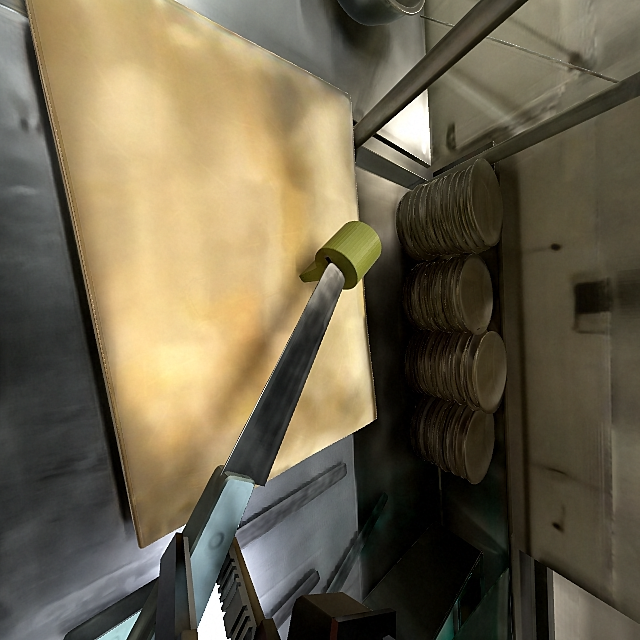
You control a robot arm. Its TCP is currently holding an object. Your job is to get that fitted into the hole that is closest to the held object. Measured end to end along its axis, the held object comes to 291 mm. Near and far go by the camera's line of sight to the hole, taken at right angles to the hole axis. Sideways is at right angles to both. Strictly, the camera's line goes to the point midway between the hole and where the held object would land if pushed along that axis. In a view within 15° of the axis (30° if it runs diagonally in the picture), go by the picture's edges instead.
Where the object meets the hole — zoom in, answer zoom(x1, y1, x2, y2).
zoom(220, 230, 370, 380)
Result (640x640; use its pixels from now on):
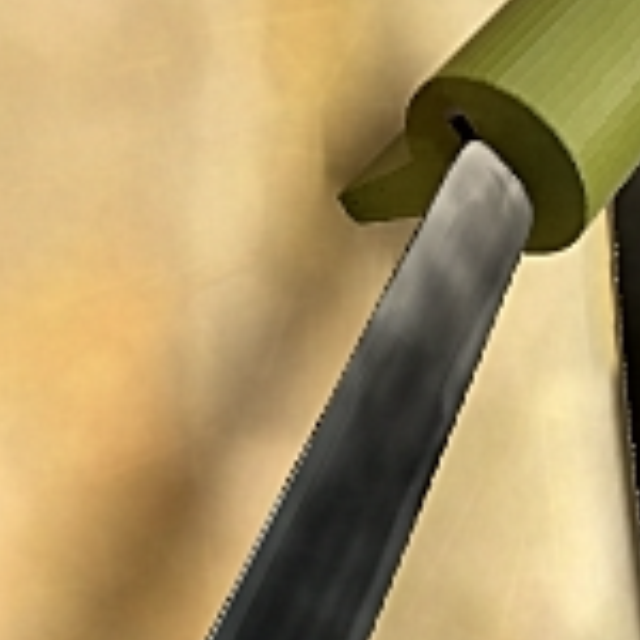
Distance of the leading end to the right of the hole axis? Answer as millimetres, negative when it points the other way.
1.4
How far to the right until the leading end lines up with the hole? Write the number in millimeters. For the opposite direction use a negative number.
-1.4
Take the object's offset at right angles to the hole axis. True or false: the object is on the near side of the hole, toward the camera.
True
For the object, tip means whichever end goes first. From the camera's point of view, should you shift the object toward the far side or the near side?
The far side
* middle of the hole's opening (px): (492, 172)
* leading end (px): (505, 167)
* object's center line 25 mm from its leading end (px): (464, 259)
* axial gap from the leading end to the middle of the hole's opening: 3.1 mm
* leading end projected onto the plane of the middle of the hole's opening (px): (513, 158)
